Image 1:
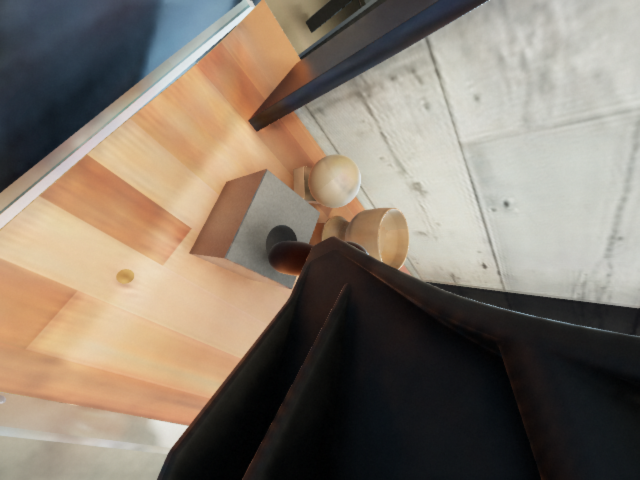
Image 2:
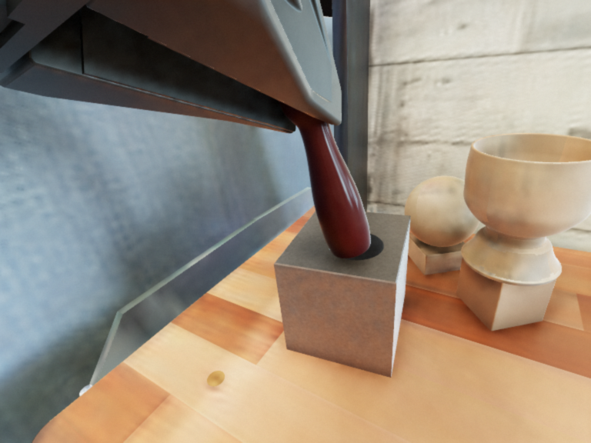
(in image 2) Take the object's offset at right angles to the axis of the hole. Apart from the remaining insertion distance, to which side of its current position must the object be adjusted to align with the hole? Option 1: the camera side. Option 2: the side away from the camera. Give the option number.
2

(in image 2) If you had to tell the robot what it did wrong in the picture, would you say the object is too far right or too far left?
I'd say it's too far left.

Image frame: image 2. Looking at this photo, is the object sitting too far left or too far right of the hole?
It's sitting too far left.

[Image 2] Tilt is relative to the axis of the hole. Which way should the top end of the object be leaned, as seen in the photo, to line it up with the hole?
Right

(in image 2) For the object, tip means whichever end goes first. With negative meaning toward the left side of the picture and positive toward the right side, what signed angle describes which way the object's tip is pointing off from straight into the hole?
+13°
